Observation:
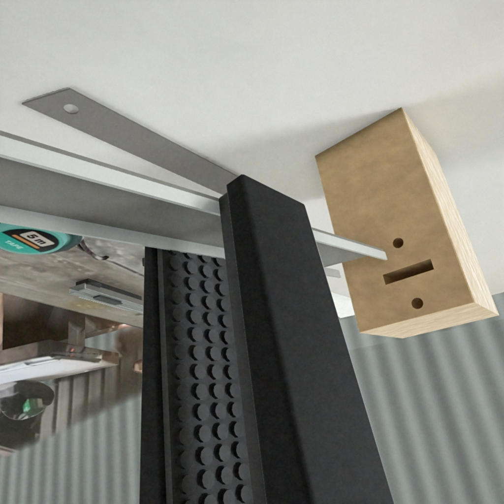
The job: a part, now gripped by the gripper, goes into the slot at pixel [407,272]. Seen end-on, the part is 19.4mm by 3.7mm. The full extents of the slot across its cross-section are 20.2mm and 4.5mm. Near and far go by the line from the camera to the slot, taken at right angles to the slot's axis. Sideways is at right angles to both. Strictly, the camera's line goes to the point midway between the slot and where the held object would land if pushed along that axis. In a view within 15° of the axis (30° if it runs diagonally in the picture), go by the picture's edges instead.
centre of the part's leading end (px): (361, 264)
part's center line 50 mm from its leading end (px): (271, 243)
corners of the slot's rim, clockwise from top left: (382, 274), (430, 258), (434, 269), (385, 284)
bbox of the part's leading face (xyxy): [338, 250, 386, 278]
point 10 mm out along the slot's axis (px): (398, 267)
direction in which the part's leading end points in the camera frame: [0.68, 0.13, 0.72]
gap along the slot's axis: 32 mm
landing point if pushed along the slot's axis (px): (393, 278)
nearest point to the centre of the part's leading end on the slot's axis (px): (376, 256)
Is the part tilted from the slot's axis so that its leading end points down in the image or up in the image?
up
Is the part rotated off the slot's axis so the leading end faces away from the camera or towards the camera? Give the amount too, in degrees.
towards, 1 degree
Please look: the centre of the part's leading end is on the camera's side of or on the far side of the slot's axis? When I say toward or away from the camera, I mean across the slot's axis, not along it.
far side
